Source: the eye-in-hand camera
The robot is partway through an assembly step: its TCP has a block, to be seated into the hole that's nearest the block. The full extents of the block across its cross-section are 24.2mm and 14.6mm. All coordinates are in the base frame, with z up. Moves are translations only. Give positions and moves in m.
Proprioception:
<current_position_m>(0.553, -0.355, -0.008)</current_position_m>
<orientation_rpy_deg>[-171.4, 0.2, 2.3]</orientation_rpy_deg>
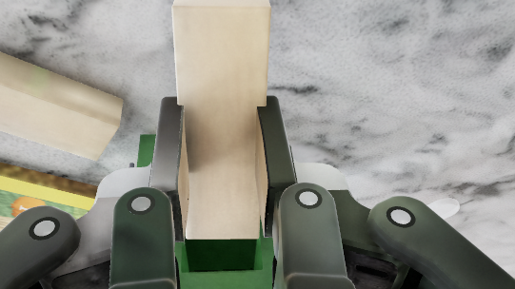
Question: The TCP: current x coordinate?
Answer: 0.553
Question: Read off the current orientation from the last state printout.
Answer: [-171.4, 0.2, 2.3]
